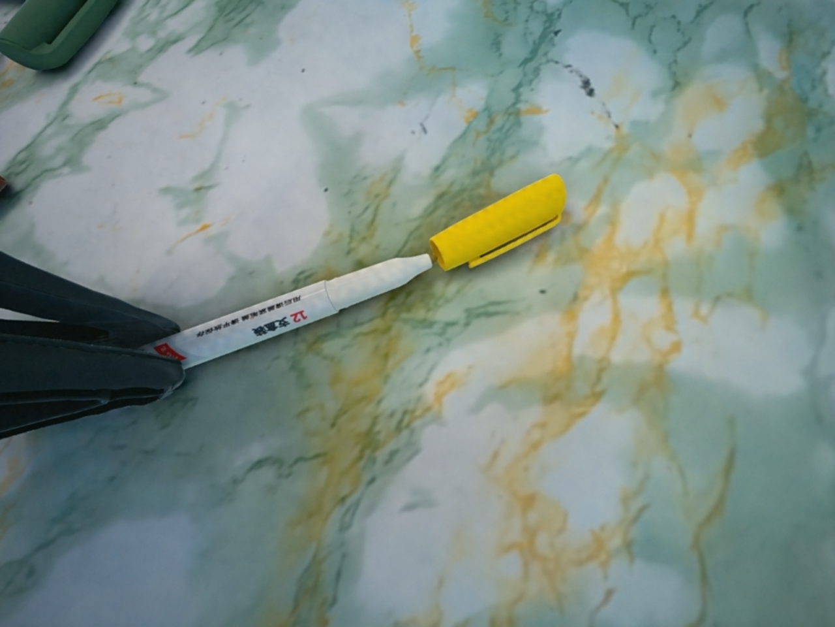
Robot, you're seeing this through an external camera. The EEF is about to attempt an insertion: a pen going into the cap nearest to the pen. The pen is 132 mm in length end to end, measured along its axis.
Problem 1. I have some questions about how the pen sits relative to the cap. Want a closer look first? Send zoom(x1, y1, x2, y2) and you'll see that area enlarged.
zoom(340, 230, 460, 350)
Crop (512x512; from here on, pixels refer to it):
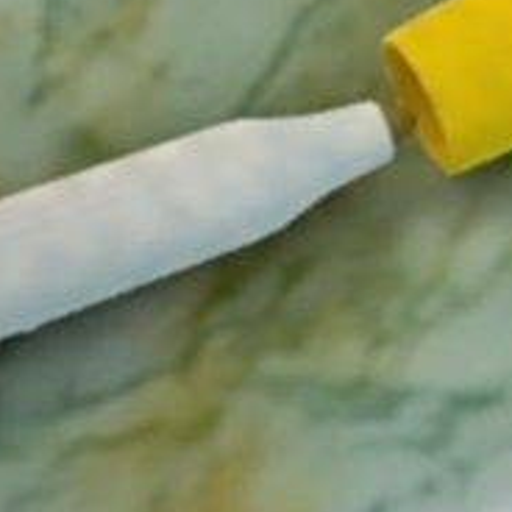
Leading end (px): x=416, y=117
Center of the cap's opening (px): x=417, y=107
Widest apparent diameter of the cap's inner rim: 136 px
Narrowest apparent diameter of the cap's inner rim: 28 px
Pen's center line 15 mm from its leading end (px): x=210, y=192
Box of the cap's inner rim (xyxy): [385, 45, 449, 168]
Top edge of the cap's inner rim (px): x=387, y=45
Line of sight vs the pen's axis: 82°
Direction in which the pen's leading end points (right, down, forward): [0.94, -0.34, 0.01]
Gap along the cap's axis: 0.6 mm
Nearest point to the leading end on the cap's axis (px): x=409, y=111
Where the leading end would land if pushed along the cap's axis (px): x=424, y=113
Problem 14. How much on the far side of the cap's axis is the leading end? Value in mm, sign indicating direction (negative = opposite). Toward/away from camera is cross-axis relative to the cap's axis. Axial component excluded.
-1.4
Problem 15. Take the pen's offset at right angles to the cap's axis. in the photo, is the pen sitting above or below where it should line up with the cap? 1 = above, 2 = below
2
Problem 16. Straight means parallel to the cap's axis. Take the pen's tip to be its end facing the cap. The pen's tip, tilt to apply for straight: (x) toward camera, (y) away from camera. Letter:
y
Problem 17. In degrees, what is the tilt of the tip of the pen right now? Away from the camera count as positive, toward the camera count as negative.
-4°
